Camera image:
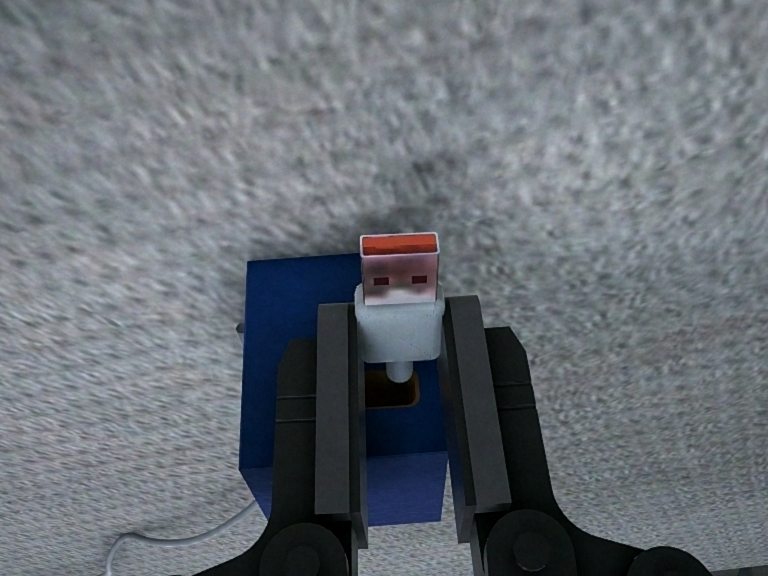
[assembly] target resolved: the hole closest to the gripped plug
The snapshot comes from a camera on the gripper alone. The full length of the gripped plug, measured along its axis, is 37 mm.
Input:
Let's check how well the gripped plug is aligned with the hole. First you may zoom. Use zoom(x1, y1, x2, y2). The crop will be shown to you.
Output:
zoom(220, 150, 480, 410)
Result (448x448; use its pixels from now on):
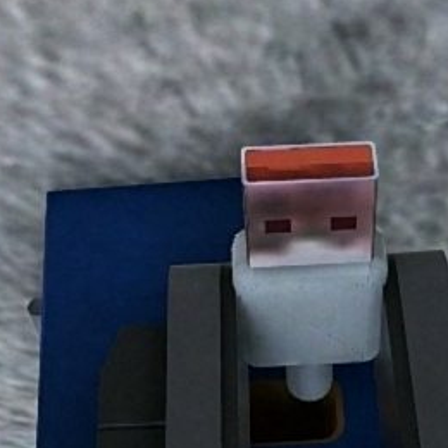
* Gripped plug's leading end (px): (309, 383)
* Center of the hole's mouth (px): (268, 412)
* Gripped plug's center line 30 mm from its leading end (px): (309, 211)
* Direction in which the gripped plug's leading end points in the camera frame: [0.02, 0.62, 0.78]
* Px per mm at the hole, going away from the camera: 7.8
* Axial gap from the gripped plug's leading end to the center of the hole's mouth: 7 mm
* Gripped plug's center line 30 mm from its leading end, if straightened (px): (305, 235)
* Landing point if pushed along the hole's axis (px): (310, 411)

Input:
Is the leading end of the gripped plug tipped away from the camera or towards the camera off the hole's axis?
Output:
Towards

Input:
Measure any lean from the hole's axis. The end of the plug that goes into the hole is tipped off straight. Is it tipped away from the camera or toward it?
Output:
toward
